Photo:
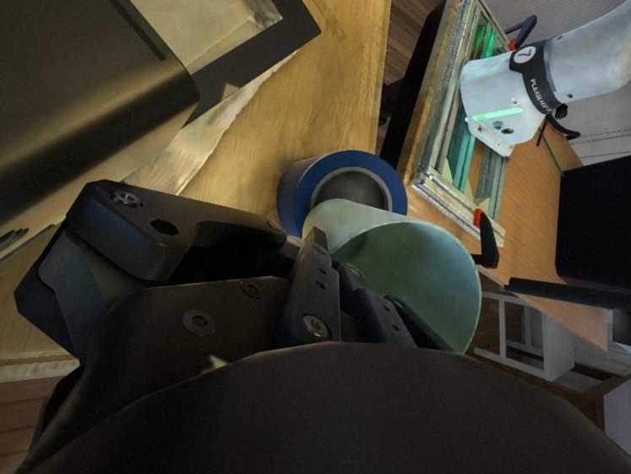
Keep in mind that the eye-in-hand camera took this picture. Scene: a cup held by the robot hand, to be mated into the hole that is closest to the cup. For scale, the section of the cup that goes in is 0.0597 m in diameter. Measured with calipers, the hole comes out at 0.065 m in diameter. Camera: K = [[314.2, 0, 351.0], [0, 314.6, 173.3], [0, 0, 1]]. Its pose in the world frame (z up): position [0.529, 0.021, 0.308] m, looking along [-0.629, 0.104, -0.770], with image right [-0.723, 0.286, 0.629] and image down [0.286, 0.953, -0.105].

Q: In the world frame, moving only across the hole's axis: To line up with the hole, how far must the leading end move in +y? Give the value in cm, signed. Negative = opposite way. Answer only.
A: -1.3
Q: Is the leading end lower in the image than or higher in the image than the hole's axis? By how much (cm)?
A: lower, 1.8 cm
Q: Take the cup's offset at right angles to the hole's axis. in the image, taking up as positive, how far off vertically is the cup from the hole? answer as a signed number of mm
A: -18 mm
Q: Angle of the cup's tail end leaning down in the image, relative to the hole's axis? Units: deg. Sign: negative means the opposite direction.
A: 2
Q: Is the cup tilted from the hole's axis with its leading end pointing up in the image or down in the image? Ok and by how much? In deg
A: up, 2 degrees
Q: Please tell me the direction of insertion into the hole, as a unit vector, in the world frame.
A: [-0.56, -0.02, -0.83]
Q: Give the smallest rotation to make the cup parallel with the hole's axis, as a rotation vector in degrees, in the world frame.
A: [3, 7, -2]
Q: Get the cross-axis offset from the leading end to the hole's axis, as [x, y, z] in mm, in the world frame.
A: [-15.7, -12.7, 10.9]
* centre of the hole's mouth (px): [351, 208]
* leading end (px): [335, 230]
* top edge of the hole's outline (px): [351, 170]
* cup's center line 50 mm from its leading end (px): [350, 252]
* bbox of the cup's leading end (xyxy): [302, 198, 366, 262]
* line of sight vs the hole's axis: 14 degrees
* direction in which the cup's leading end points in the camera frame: [-0.26, -0.12, 0.96]
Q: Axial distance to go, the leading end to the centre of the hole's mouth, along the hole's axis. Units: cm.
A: Hard to tell from nearly end-on: about 0.3 to 3.1 cm. A side view would settle it.
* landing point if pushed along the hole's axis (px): [334, 228]
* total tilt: 8 degrees
